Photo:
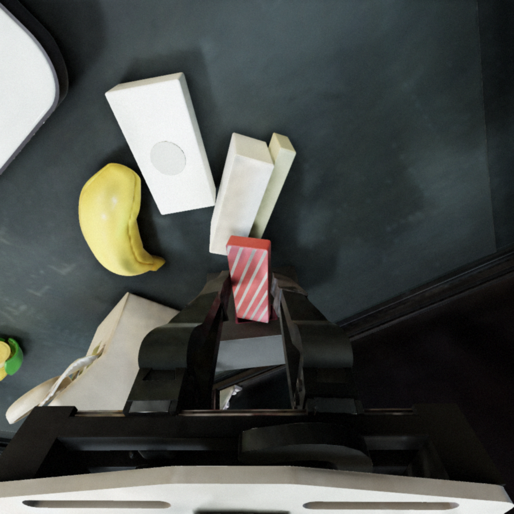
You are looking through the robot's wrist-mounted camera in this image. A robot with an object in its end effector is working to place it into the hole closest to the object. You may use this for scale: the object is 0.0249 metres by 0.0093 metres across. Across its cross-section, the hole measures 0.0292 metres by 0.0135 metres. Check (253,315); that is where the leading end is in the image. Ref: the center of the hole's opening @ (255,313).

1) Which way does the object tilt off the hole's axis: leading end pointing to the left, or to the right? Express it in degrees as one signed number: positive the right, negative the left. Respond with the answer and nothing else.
0
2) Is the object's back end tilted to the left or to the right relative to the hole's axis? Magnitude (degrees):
0 degrees
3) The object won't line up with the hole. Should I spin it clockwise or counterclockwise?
Spin it 19° counterclockwise.
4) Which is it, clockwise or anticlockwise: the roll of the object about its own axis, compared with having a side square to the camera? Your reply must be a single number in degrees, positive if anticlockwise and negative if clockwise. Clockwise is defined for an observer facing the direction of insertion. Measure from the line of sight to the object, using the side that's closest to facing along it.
-17
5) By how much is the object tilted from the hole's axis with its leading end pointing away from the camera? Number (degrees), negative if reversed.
+1
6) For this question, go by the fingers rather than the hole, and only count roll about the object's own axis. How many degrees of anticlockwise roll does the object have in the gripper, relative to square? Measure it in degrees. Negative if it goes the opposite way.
-13
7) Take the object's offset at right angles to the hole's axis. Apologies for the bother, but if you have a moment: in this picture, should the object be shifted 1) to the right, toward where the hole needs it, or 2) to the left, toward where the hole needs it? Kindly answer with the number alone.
1
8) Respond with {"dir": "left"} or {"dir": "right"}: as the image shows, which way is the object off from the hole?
{"dir": "left"}
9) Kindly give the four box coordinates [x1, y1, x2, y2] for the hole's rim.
[237, 304, 275, 322]
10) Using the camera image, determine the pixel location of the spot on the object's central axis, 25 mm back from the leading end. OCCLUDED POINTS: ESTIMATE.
(252,295)
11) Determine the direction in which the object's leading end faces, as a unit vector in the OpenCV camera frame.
[0.03, 0.72, 0.70]
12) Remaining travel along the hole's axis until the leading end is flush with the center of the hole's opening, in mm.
2.1 mm
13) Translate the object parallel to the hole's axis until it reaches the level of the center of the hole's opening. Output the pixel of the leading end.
(253,317)
